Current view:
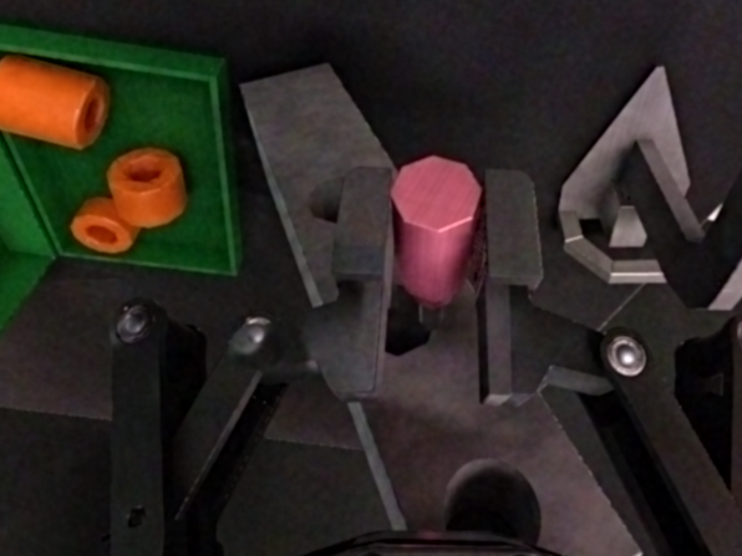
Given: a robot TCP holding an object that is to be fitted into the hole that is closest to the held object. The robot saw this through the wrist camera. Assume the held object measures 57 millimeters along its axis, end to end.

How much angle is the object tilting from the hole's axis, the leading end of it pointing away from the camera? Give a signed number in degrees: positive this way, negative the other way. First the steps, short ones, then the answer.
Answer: Leading end at [431, 326]
50 mm back along its center line: [434, 214]
If it were straight, that would be at [431, 181]
The difference has a component of 31.6 px towards the camera
At about 4.12 px/mm, that's 31.6 / 4.12 = 7.7 mm
Its tail end leans asin(7.7 / 50) = 9° that way, so its leading end points away from the camera
So: 9
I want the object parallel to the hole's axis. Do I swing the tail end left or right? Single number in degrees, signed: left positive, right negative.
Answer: 0
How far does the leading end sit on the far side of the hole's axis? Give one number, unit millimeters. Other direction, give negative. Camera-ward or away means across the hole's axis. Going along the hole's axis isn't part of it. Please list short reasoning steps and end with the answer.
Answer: Leading end at [431, 326], hole at [397, 318]
Gap along the axis ≈ 0.7 mm
Pushed straight in, it lands at [431, 328]
Its miss has a component of 11.3 px towards the camera
Scale that way ≈ 3.64 px/mm
Offset = 11.3 / 3.64 = 3.1 mm
So: -3.1
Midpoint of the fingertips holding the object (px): [436, 193]
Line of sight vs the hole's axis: 31°
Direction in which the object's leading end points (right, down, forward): [0.01, 0.63, 0.78]
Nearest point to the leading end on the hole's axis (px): [397, 316]
